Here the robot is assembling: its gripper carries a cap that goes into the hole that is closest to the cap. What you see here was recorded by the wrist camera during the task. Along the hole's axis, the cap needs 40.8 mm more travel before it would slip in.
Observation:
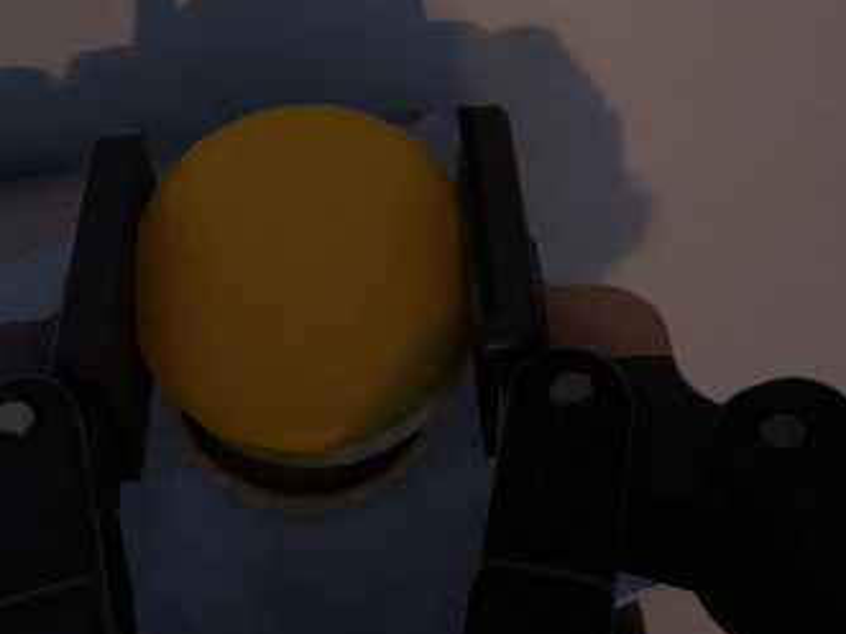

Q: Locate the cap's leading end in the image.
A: [314, 300]
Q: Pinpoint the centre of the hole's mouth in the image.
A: [305, 357]
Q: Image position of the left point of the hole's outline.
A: [169, 366]
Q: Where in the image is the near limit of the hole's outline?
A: [313, 496]
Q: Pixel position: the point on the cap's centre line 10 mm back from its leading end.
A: [307, 279]
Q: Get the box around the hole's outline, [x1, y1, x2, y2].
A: [170, 232, 441, 496]
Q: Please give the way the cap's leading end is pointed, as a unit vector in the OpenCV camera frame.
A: [0.08, 0.39, 0.92]
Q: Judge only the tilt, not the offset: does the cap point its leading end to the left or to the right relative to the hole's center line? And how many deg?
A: Right, 4.2°
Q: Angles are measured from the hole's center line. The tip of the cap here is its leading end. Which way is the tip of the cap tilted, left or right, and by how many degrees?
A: Right, 4.2 degrees
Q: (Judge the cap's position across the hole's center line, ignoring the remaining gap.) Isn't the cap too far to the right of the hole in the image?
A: Yes
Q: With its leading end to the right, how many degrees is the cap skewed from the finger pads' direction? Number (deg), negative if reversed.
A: 0.2
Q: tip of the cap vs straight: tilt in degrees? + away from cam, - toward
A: +5.3°
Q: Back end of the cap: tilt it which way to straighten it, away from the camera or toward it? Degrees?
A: Away from the camera, 5.3°
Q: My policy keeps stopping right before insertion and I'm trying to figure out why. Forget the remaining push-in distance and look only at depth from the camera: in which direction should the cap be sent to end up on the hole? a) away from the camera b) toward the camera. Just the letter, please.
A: a
